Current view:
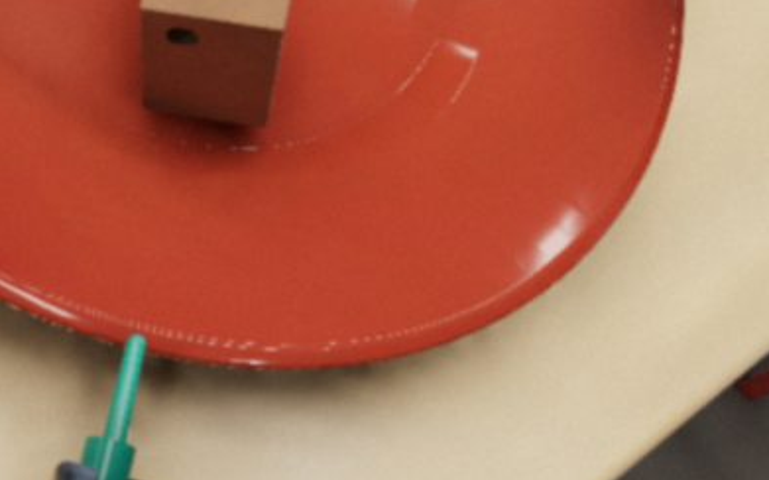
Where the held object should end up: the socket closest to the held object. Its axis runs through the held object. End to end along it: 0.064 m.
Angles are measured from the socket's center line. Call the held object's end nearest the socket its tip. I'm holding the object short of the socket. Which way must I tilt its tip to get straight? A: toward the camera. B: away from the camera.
B
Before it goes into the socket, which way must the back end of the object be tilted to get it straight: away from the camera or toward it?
The back end must be tilted 2° toward the camera.
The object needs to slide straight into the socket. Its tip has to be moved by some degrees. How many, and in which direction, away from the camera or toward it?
2 degrees, away from the camera.
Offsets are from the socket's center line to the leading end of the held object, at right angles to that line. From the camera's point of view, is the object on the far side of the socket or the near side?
The far side
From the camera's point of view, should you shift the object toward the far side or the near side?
The near side
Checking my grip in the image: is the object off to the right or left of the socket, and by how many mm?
Right, 4 mm
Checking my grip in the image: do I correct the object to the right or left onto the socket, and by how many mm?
Left, 4 mm
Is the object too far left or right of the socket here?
right
